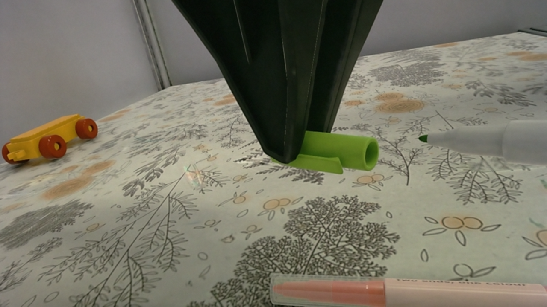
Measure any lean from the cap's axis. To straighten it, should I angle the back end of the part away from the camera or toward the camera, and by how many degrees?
Away from the camera, 12.1 degrees
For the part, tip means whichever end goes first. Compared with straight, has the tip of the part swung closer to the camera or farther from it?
farther
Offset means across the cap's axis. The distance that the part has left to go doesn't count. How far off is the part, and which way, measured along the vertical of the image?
6.5 mm toward the top
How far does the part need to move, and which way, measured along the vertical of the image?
6.5 mm toward the bottom
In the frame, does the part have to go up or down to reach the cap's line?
It has to go down in the frame.
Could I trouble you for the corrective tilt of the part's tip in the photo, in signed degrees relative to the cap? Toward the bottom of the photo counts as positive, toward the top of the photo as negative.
-2.2°
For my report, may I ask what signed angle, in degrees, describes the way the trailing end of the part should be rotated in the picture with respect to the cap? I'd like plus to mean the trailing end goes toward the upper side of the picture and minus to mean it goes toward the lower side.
-2.2°
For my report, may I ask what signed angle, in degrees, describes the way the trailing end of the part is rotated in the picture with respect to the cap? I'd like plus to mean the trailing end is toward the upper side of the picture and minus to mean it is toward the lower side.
+2.2°
